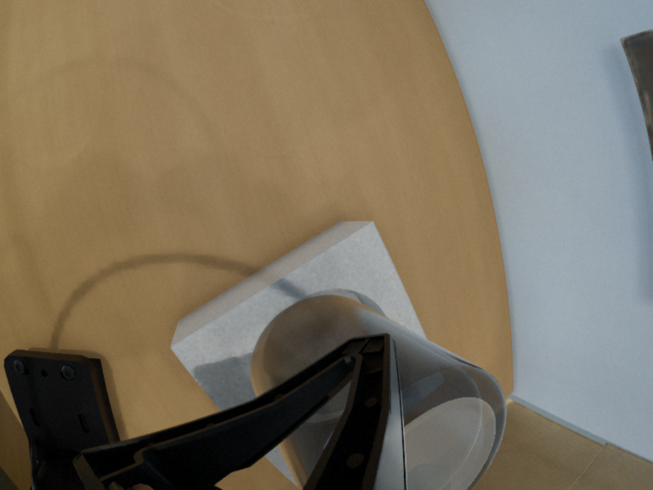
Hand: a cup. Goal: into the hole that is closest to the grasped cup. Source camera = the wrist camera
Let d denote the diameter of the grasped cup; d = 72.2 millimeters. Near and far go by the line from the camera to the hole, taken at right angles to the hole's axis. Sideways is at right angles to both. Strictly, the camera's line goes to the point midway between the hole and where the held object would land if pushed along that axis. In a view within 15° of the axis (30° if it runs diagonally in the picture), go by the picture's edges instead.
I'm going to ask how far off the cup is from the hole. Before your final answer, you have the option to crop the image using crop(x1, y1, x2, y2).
crop(160, 110, 540, 490)
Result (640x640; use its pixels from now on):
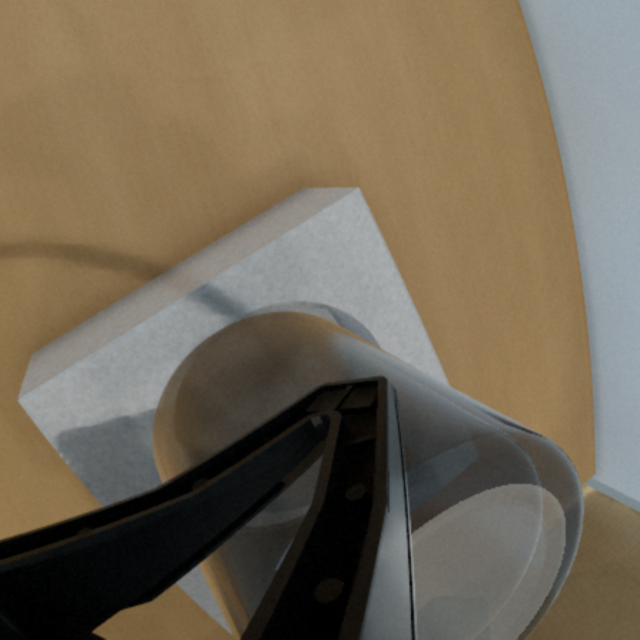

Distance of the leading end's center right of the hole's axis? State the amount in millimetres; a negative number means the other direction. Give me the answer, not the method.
-7

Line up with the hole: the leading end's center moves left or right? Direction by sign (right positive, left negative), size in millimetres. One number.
7

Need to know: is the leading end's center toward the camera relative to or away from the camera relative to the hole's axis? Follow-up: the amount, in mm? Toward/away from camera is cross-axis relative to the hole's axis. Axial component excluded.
9 mm toward

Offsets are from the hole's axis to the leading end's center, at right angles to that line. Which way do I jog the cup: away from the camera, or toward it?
away
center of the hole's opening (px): [290, 414]
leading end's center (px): [276, 430]
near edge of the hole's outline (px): [218, 331]
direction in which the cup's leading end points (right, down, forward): [-0.36, -0.06, 0.93]
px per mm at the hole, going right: 3.1
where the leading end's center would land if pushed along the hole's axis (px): [259, 410]
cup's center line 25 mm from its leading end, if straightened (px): [309, 469]
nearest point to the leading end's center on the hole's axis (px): [309, 434]
